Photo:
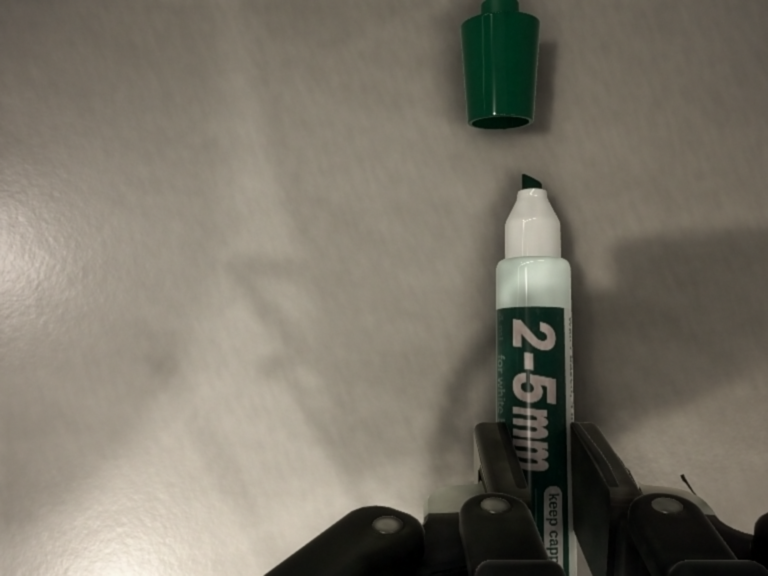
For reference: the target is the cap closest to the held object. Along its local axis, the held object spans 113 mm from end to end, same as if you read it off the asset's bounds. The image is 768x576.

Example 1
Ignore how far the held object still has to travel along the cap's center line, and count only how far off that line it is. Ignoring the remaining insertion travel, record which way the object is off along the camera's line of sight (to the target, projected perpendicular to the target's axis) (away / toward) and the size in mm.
Away, 6.2 mm
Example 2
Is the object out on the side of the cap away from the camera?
Yes
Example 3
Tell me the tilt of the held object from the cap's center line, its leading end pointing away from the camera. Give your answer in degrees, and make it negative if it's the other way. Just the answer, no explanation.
8
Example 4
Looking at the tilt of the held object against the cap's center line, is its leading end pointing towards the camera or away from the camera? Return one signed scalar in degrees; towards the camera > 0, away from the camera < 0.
-8
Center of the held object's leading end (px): (527, 173)
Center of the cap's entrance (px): (500, 122)
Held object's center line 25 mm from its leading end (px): (528, 275)
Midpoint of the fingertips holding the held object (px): (534, 462)
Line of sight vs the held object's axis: 74 degrees
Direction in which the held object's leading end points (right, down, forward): [0.01, -0.99, 0.13]
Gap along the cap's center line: 11.2 mm
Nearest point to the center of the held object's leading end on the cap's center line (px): (500, 170)
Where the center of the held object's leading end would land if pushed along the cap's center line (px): (527, 127)
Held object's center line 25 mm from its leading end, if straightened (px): (528, 276)
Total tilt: 8 degrees
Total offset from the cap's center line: 8.9 mm
